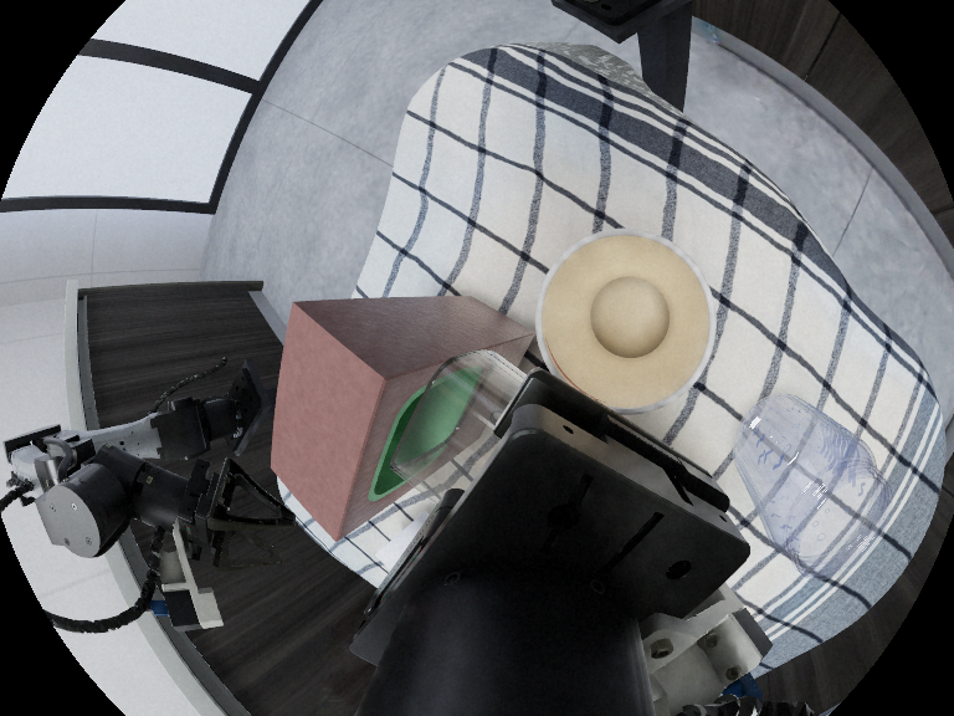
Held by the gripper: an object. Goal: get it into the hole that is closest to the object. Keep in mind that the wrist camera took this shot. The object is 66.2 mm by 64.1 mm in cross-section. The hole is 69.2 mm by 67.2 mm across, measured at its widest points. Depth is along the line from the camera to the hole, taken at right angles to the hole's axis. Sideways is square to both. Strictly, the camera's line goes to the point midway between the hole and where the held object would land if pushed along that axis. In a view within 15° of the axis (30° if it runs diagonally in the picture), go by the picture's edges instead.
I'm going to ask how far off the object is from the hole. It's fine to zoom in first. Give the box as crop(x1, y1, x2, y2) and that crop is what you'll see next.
crop(280, 260, 590, 570)
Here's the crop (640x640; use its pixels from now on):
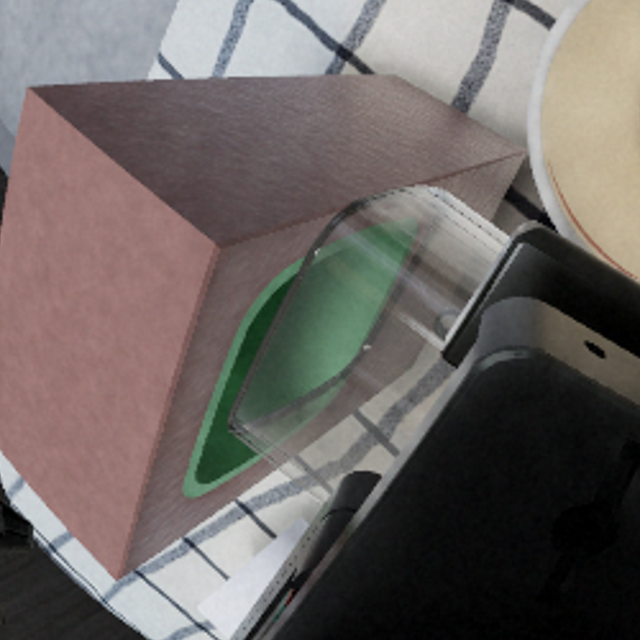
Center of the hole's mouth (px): (306, 357)
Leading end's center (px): (343, 306)
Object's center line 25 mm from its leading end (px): (428, 369)
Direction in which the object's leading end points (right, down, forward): [-0.79, -0.53, 0.32]
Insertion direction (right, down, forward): [-0.80, -0.51, 0.32]
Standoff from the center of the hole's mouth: 3.2 mm
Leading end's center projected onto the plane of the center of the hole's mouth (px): (333, 298)
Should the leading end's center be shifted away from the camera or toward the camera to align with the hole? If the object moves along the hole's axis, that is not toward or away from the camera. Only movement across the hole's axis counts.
Away
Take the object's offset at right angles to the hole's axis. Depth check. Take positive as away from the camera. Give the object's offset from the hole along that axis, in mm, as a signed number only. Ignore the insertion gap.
-10.6
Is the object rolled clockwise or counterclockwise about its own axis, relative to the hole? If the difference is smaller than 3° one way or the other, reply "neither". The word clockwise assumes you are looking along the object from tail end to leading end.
Clockwise
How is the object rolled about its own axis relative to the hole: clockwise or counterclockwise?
Clockwise
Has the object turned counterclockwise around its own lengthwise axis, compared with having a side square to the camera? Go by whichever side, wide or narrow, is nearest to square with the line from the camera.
Yes
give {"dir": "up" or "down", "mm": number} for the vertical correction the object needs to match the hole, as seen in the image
{"dir": "down", "mm": 15.4}
